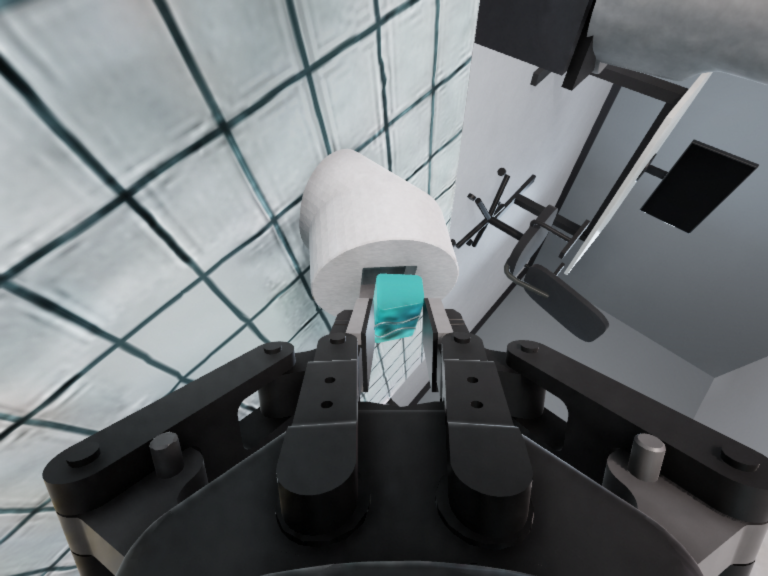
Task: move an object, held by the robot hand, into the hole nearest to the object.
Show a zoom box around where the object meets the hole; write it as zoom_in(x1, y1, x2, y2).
zoom_in(320, 220, 460, 360)
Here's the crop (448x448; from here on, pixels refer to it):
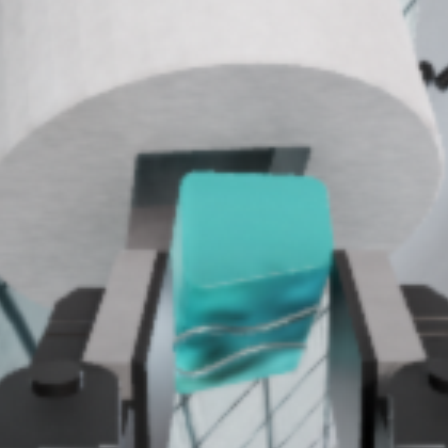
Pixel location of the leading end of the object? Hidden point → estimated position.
[240, 232]
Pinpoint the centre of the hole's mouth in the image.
[211, 216]
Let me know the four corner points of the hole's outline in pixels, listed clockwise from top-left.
[136, 153], [312, 145], [274, 268], [122, 277]
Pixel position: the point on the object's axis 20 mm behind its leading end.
[248, 352]
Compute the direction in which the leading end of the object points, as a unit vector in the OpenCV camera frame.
[-0.04, -0.80, 0.60]
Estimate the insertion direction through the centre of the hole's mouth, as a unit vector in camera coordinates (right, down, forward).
[-0.13, -0.83, 0.54]
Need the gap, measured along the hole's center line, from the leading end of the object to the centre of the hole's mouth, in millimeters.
1.8 mm
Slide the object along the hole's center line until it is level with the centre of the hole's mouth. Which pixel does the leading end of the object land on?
[238, 222]
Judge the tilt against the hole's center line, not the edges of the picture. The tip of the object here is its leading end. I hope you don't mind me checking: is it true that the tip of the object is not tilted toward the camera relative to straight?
Yes
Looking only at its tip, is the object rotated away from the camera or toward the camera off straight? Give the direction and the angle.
Away from the camera, 4°
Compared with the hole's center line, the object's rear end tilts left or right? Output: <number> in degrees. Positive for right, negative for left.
-5
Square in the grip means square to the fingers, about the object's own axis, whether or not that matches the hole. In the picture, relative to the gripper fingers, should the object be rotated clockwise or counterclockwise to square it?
It should be rotated counterclockwise.
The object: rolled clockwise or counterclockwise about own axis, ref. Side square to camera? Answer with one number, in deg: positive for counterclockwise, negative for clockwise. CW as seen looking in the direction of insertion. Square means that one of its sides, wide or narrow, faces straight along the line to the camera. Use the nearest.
-10
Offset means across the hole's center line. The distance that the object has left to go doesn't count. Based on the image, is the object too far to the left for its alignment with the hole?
No
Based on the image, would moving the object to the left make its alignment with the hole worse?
No
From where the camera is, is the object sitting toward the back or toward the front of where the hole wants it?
back
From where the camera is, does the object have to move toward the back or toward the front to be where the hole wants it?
front
